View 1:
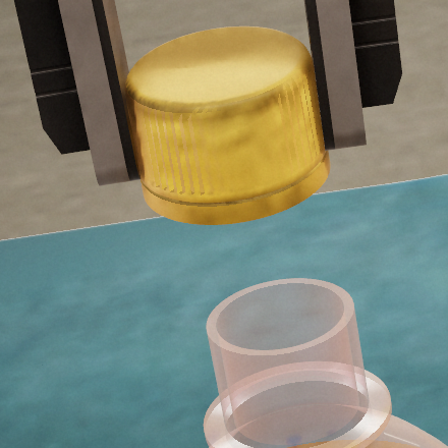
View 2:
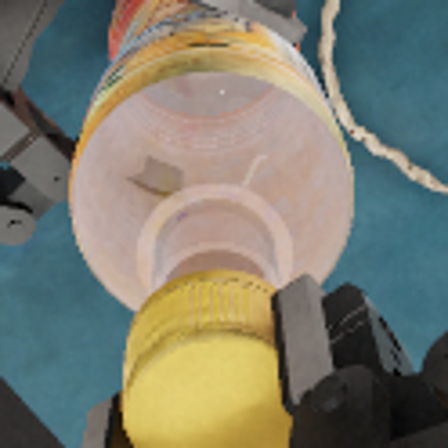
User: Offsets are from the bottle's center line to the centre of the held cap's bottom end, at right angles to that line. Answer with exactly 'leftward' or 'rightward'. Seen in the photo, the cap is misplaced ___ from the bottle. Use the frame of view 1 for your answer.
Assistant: leftward

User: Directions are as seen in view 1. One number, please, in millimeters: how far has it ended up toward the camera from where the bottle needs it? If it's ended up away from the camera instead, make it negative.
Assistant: +4.6 mm

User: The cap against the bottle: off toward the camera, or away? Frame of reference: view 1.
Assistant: toward the camera

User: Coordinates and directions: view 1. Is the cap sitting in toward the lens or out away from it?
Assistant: in
